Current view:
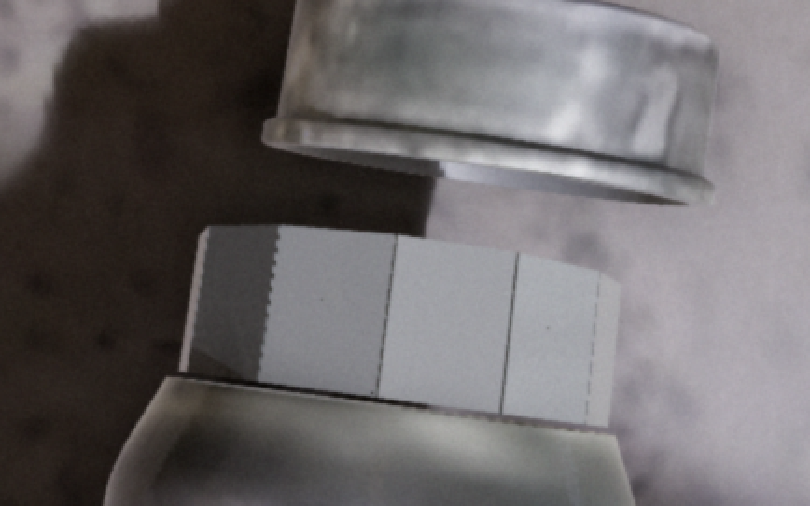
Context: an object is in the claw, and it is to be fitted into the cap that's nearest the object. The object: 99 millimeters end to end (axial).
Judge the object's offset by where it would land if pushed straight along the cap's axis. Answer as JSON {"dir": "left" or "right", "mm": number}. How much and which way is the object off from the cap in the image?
{"dir": "left", "mm": 5.8}
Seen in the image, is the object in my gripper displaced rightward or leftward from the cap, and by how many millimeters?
Leftward, 5.8 mm
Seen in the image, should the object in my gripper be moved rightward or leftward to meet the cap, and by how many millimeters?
Rightward, 5.8 mm
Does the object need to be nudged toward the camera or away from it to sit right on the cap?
Away from it
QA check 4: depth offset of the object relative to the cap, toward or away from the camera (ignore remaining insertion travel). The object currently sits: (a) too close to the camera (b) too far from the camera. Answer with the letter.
a
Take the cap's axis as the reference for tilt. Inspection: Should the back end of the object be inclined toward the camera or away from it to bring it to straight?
The back end should be inclined 5.8° away from the camera.
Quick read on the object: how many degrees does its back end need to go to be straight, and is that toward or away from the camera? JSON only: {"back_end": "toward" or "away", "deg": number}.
{"back_end": "away", "deg": 5.8}
